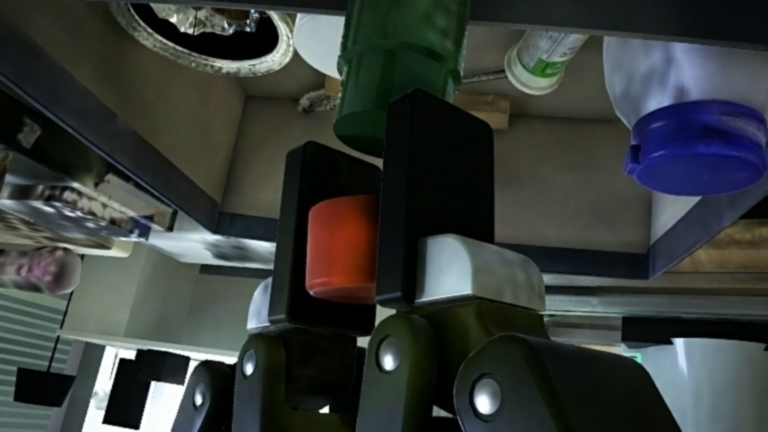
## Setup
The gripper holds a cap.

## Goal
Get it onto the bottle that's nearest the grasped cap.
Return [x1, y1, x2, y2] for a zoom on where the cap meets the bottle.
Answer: [280, 30, 520, 270]
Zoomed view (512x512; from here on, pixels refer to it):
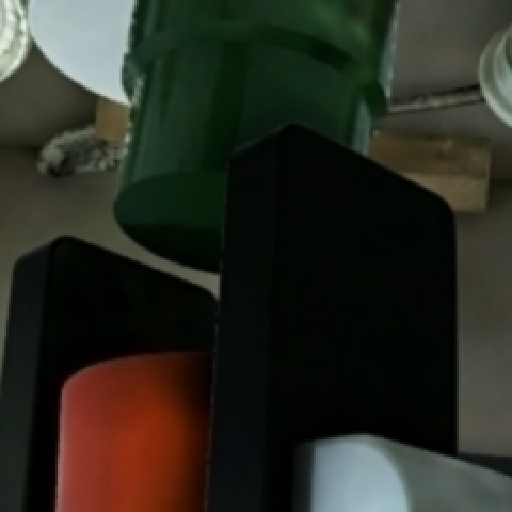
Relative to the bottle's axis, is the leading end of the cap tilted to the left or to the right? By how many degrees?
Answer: left, 8°
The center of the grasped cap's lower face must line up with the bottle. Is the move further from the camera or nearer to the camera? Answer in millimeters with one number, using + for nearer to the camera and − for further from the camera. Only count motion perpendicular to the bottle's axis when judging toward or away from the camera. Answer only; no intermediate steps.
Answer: -0.4
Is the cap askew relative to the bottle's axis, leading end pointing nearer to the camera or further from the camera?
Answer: nearer
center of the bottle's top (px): (233,230)
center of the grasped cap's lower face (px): (208,394)
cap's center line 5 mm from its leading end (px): (207,449)
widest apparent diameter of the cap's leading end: 293 px
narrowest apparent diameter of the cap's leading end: 81 px
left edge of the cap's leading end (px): (61,390)
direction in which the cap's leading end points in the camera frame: [0.02, -0.96, 0.27]
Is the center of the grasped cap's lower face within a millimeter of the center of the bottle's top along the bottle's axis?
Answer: no
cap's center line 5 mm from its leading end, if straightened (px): (200,448)
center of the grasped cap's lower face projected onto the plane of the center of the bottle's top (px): (235,228)
